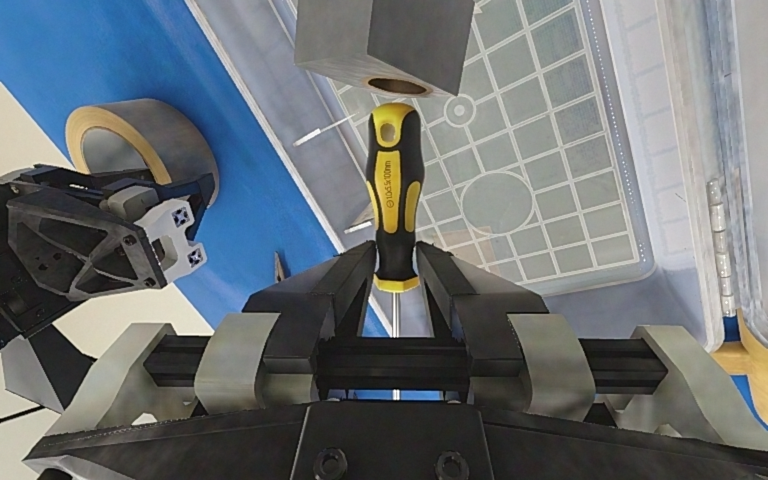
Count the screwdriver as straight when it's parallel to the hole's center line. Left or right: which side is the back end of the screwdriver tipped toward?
Right

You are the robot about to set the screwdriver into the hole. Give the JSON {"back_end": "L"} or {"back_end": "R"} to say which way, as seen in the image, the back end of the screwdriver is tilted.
{"back_end": "R"}

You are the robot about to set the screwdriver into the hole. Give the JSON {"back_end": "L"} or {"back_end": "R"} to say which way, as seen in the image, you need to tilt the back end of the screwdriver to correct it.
{"back_end": "L"}
